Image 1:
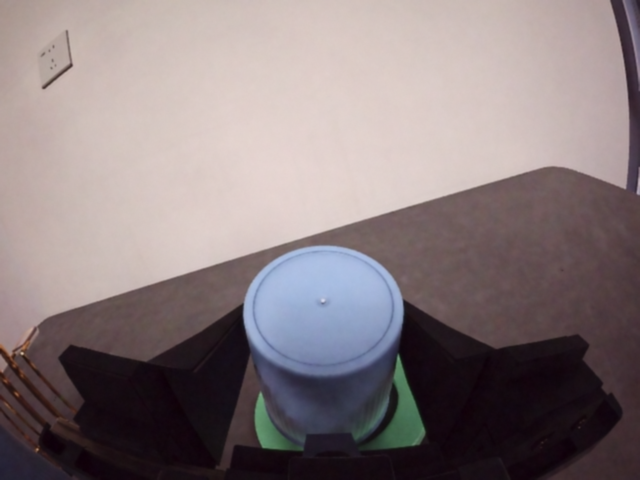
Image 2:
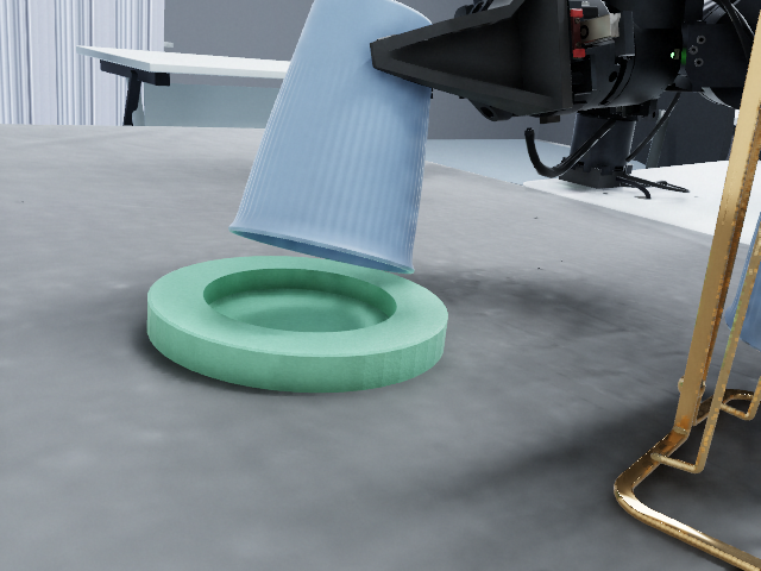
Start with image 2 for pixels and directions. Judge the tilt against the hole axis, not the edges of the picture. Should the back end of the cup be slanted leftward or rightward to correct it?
It should be slanted leftward.
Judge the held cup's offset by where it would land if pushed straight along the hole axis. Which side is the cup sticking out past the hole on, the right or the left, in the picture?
right
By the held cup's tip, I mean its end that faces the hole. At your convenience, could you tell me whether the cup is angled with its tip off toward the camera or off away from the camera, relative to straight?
Toward
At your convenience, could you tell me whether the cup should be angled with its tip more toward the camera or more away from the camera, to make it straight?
Away
